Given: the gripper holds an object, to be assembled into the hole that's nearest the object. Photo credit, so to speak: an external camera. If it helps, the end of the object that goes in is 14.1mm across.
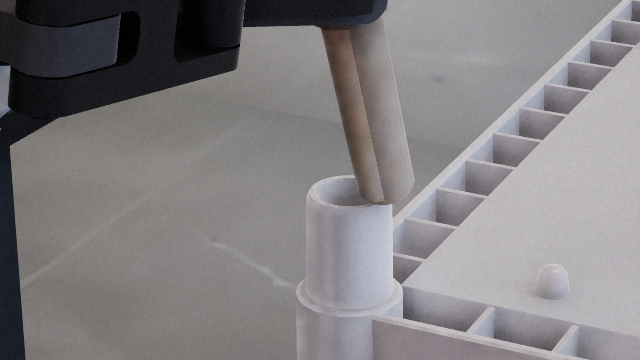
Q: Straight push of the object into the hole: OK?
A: No. Tilt the object's rear end 10.4° right and 7.4° farther from the camera, pivoting on its lower end. Move the object 0.87 cm left and 0.57 cm farther from the camera. Then slide it straight in.
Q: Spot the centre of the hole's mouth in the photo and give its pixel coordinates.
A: [349, 191]
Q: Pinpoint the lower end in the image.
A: [386, 193]
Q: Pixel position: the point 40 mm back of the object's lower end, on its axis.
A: [355, 44]
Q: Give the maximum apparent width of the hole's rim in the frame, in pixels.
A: 65 px
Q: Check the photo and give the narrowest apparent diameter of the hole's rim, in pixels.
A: 27 px
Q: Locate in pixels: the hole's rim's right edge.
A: [381, 191]
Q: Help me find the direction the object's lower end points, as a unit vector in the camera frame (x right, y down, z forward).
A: [0.19, 0.84, 0.52]
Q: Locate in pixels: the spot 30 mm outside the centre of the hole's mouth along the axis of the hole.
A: [349, 73]
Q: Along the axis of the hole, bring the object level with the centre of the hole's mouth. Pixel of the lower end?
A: [386, 202]
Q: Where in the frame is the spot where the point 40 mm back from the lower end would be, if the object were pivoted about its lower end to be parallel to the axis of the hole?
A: [387, 32]
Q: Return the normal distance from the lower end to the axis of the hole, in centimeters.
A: 1.04 cm
